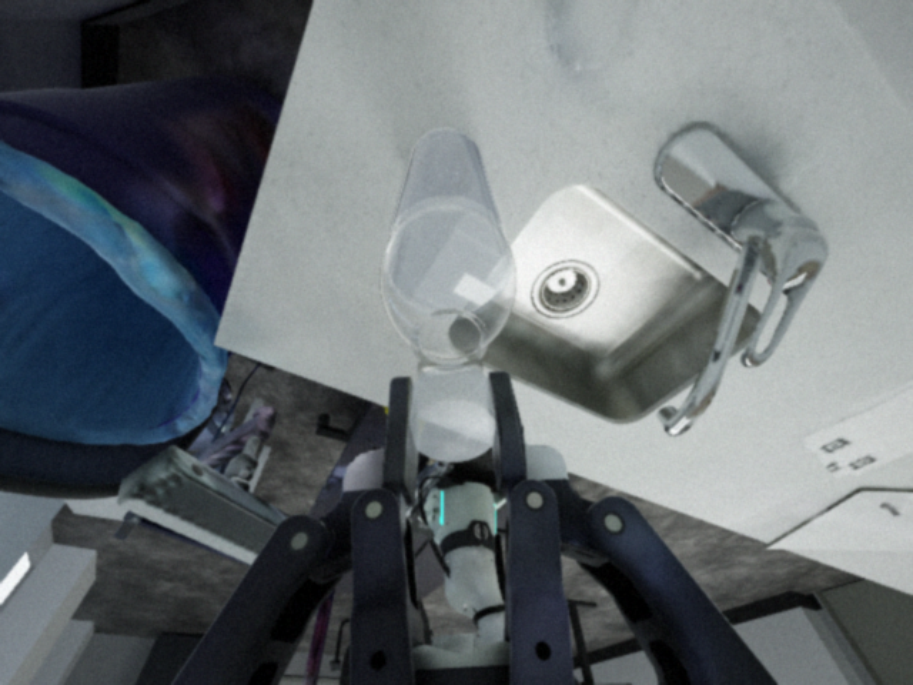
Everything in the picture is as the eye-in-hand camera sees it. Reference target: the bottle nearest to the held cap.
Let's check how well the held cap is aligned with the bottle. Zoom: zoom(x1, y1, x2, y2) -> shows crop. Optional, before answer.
zoom(350, 270, 590, 510)
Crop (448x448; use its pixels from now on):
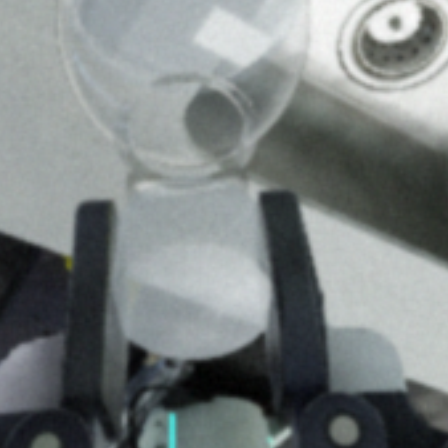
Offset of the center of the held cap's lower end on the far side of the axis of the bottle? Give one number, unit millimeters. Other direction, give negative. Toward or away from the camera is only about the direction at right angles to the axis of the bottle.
0.3
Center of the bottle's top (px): [186, 137]
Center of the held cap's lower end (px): [191, 237]
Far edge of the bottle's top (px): [187, 190]
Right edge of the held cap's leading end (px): [266, 234]
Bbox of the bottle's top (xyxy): [113, 78, 258, 189]
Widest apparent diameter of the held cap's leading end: 151 px
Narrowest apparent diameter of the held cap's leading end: 115 px
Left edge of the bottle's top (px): [113, 139]
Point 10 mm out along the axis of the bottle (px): [187, 167]
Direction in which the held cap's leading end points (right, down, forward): [-0.03, -0.54, 0.84]
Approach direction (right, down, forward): [-0.03, -0.64, 0.77]
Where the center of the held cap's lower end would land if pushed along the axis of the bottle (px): [188, 138]
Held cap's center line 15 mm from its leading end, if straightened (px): [193, 300]
